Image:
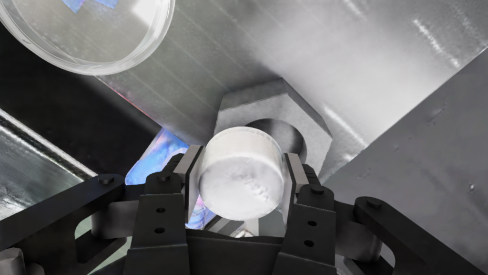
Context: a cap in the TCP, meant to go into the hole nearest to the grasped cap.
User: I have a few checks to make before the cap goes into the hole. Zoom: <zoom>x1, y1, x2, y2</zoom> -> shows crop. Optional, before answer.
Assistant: <zoom>100, 45, 330, 275</zoom>
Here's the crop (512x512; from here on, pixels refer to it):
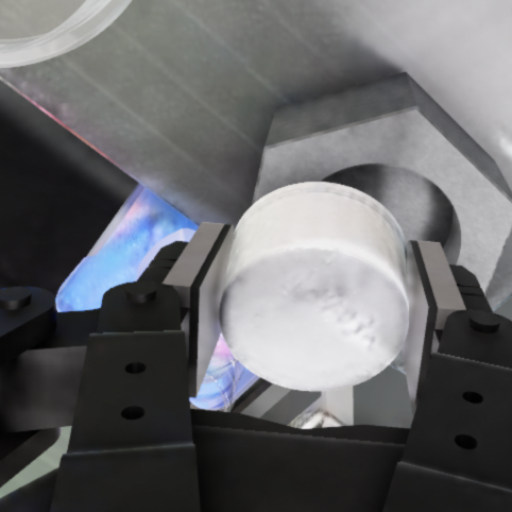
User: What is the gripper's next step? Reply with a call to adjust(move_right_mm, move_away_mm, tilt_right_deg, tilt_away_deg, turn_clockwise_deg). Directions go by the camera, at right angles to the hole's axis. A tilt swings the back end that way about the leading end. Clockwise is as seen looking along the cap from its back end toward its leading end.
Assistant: adjust(13.1, 0.8, 1, -7, 0)
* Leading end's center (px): (318, 257)
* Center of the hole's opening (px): (373, 244)
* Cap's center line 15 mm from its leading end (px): (315, 299)
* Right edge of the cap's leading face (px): (407, 257)
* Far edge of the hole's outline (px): (372, 317)
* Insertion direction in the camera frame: [0.03, -0.42, 0.90]
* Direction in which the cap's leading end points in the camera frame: [0.04, -0.53, 0.85]
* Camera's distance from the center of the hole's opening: 16.6 cm
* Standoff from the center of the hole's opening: 7.7 mm
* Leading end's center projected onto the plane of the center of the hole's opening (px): (319, 241)
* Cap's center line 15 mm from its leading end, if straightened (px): (316, 292)
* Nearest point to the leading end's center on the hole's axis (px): (375, 260)
